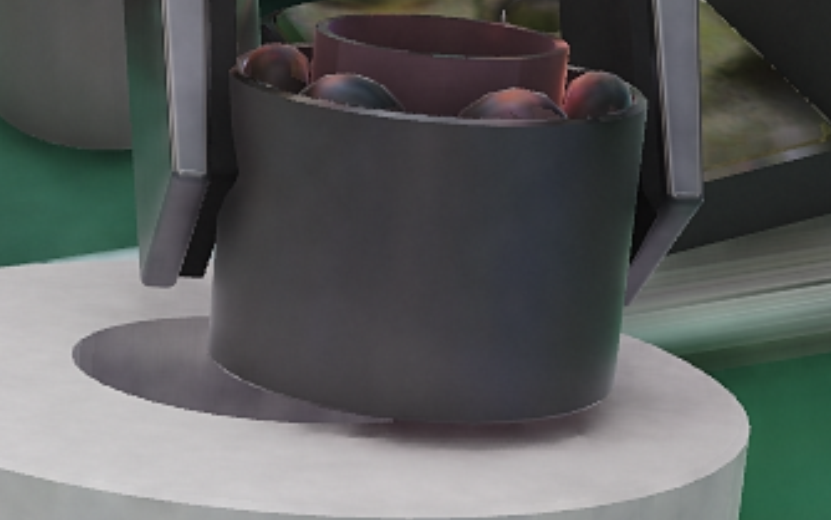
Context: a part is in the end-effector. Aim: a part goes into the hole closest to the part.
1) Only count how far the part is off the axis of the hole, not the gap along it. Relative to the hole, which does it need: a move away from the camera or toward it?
away
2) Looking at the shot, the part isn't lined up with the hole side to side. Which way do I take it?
Left
